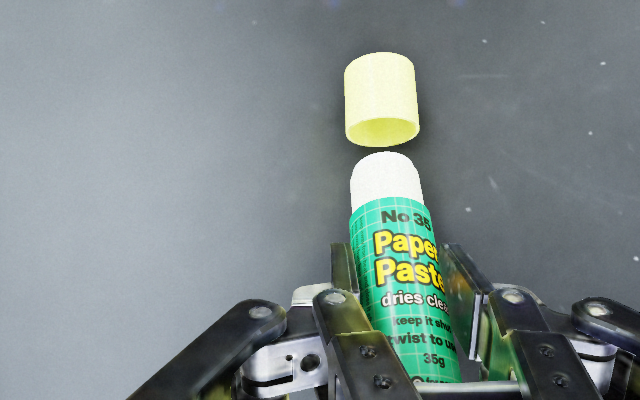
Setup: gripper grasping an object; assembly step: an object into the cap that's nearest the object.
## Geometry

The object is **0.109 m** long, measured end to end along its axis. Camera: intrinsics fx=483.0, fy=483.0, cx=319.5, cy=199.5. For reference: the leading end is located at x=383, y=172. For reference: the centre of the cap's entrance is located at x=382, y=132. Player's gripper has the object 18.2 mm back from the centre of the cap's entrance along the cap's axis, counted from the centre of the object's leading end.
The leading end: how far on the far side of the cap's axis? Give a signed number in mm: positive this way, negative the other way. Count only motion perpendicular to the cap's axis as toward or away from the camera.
-2.0

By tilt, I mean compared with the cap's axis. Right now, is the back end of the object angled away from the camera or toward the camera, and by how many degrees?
Toward the camera, 21 degrees

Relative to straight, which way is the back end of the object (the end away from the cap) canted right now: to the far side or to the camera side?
Camera side

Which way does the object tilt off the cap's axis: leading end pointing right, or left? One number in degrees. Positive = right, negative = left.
-3
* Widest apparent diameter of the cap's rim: 67 px
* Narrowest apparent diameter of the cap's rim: 28 px
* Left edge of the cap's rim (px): x=349, y=135
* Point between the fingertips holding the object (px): x=393, y=269
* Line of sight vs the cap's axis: 65°
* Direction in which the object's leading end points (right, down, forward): [-0.01, -0.78, 0.62]
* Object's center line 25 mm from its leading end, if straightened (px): x=386, y=232
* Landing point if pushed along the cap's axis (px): x=380, y=130
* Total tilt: 22°
